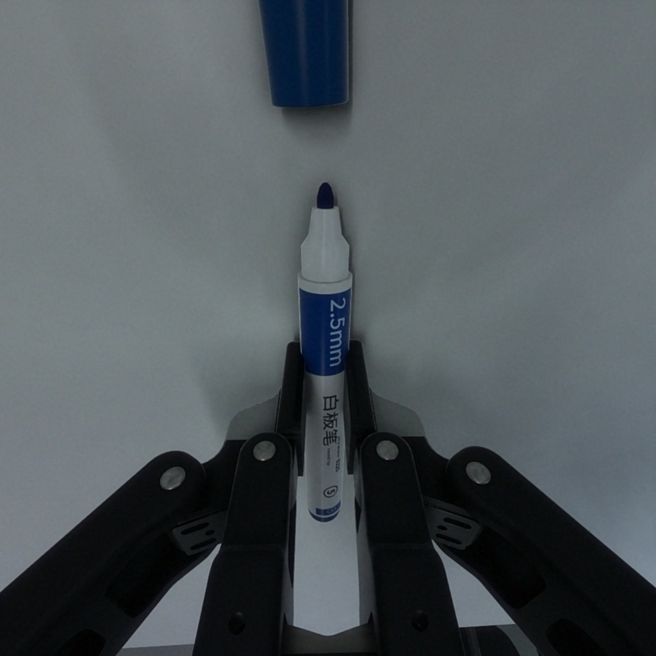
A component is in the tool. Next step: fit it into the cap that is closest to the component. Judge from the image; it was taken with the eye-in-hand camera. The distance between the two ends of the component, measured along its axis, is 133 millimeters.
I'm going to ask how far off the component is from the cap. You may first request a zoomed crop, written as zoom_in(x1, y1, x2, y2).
zoom_in(170, 60, 420, 310)
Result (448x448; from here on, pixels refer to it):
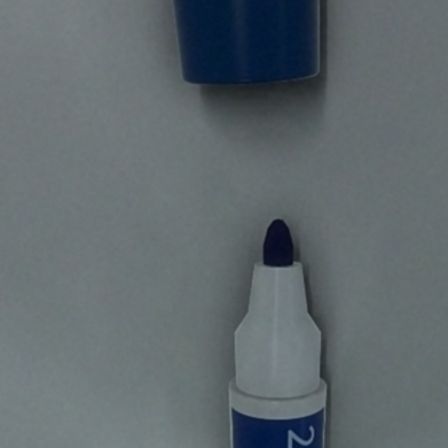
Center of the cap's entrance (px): (250, 77)
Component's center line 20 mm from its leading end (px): (277, 358)
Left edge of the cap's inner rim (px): (192, 80)
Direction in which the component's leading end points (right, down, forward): [0.01, -0.88, -0.48]
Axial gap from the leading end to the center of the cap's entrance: 17 mm
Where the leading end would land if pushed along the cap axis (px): (271, 74)
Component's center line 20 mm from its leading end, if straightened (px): (284, 350)

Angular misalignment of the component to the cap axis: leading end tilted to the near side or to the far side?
Far side

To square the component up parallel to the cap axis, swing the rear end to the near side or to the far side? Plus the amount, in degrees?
10° to the far side

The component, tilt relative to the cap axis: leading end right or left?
Right

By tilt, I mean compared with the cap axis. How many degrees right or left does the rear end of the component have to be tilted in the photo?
3° right.

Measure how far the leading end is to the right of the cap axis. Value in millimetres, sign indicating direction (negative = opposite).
+3

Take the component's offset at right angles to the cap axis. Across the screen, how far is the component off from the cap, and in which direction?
3 mm to the right

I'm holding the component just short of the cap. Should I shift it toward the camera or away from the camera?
I should shift it toward the camera.
